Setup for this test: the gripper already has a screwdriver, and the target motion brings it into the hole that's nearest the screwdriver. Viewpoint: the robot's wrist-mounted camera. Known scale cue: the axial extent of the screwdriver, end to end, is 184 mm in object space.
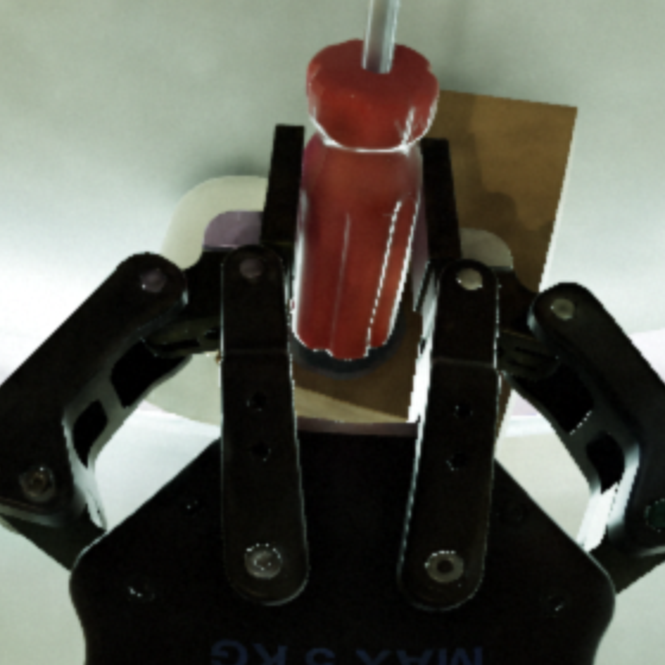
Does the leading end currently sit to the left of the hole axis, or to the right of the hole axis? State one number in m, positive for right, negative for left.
-0.0008

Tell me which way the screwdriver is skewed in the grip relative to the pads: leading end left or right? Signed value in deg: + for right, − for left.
-1

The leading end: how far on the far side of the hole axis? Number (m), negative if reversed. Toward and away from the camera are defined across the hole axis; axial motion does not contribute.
-0.0018

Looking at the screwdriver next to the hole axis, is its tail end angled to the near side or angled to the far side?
far side

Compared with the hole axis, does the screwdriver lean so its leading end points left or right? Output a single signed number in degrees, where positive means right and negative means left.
-16

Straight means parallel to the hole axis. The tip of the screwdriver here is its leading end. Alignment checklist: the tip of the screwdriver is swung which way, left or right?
left

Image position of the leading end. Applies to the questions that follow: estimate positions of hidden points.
(341, 323)

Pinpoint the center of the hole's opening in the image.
(344, 324)

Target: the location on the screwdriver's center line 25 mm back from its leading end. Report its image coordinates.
(349, 267)

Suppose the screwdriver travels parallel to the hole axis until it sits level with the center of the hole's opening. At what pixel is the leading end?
(343, 330)
